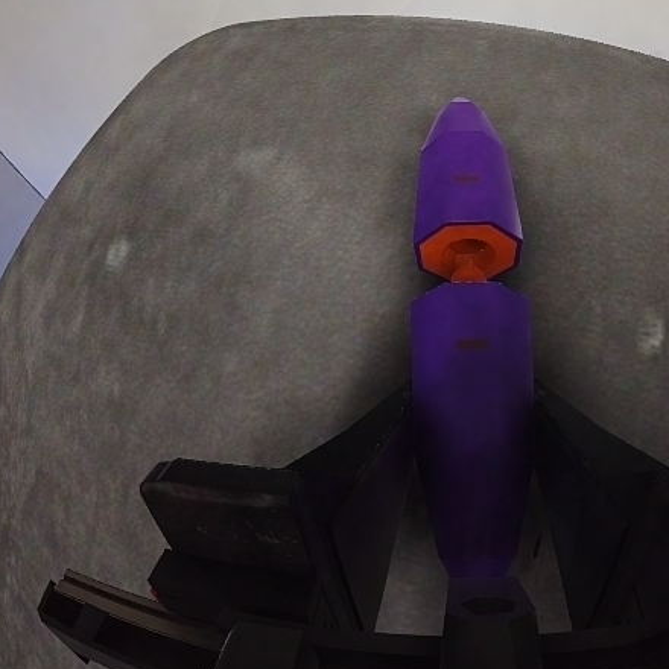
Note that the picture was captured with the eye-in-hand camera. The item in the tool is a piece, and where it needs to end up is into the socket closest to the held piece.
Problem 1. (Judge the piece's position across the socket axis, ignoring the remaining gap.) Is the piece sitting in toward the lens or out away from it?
out
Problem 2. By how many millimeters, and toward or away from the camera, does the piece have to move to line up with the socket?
1.6 mm toward the camera.
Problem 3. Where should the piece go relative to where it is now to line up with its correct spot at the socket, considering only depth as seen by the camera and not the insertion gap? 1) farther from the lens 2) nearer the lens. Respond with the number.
2
